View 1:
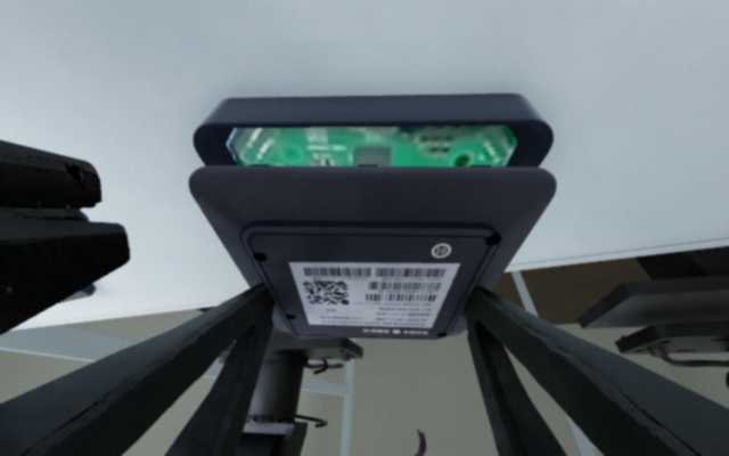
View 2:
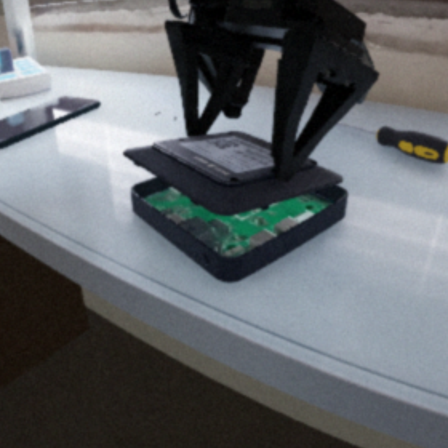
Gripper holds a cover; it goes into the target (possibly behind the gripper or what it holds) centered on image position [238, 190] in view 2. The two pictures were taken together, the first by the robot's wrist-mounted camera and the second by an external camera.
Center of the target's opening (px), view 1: (369, 236)
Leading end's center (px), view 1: (368, 273)
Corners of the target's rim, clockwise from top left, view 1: (183, 128), (563, 123), (455, 286), (288, 283)
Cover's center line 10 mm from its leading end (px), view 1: (368, 294)
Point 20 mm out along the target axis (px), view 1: (368, 276)
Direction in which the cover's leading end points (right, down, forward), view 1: [0.03, -0.69, 0.72]
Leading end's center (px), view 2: (232, 170)
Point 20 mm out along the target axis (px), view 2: (238, 162)
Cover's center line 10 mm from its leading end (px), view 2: (233, 155)
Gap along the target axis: 16.3 mm
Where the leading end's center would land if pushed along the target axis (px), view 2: (232, 193)
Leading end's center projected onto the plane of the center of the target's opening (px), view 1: (369, 243)
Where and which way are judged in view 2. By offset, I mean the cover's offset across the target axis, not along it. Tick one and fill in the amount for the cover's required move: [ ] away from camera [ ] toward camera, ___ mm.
Away from camera, 3.3 mm
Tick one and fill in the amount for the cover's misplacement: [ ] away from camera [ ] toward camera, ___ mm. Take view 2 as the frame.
Toward camera, 3.3 mm
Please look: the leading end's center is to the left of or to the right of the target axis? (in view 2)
Left
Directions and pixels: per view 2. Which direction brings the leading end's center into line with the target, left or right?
Right
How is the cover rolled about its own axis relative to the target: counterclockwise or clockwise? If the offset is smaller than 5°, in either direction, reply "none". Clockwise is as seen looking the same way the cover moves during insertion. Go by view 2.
none
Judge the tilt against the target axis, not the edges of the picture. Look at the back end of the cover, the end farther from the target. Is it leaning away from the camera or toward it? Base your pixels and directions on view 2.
Away
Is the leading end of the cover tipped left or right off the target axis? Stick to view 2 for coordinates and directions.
Left
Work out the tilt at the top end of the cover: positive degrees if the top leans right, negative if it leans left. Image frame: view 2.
+6.8°
